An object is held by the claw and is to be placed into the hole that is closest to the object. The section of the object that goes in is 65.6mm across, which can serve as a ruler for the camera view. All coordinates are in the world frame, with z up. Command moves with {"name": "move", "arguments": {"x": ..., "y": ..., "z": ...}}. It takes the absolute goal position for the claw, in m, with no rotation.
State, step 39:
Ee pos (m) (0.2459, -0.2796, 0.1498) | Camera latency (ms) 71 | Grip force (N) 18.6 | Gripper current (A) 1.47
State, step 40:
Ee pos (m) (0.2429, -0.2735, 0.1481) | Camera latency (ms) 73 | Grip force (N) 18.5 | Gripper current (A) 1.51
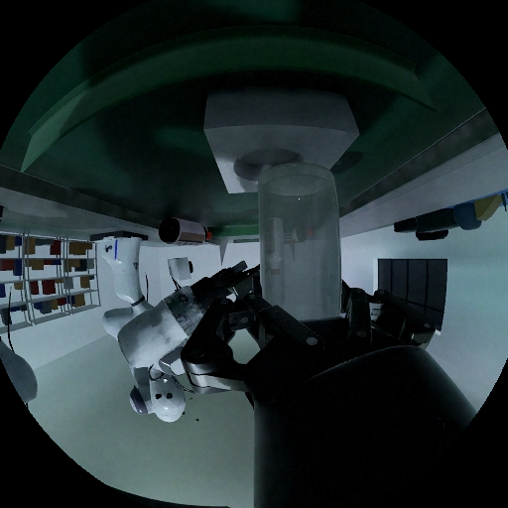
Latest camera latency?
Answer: 73 ms

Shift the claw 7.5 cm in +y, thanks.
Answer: {"name": "move", "arguments": {"x": 0.2429, "y": -0.1985, "z": 0.1481}}
